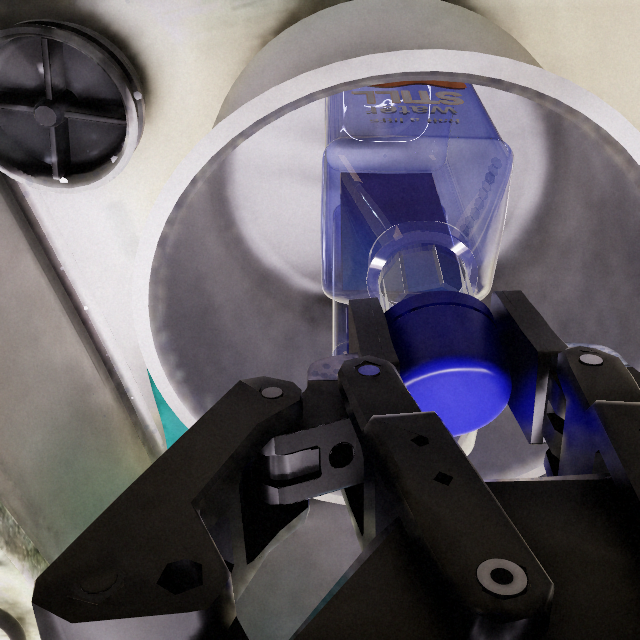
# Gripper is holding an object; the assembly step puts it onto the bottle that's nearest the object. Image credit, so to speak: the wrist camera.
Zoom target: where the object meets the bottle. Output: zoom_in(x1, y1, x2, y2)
zoom_in(340, 230, 560, 450)
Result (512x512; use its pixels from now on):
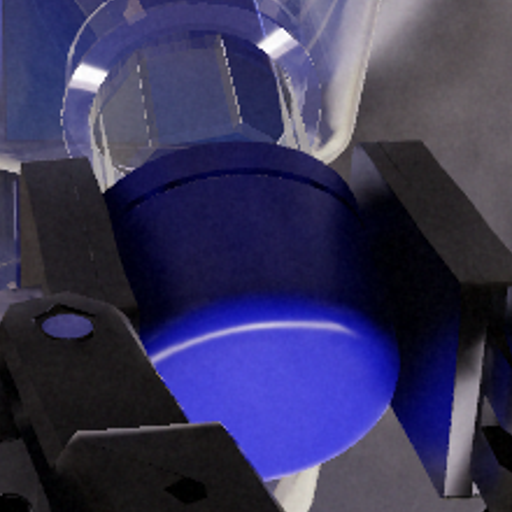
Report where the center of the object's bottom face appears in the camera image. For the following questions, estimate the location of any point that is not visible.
[216, 245]
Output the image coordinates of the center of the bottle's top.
[211, 218]
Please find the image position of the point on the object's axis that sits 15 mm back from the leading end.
[239, 351]
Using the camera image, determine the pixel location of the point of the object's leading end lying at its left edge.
[75, 273]
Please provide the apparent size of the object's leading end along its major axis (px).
289
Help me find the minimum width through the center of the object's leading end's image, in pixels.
190
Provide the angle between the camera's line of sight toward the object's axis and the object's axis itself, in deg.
48
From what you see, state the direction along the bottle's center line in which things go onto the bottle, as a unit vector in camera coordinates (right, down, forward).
[0.02, -0.59, 0.81]
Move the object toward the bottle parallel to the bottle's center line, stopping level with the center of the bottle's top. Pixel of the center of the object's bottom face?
[210, 216]
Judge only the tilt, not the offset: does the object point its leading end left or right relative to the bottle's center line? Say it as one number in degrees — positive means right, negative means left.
-1
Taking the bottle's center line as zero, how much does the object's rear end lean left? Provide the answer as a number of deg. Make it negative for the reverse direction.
-1
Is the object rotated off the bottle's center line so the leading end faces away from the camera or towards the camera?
towards
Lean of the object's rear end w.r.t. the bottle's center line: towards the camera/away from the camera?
away
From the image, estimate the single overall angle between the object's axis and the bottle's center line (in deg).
10
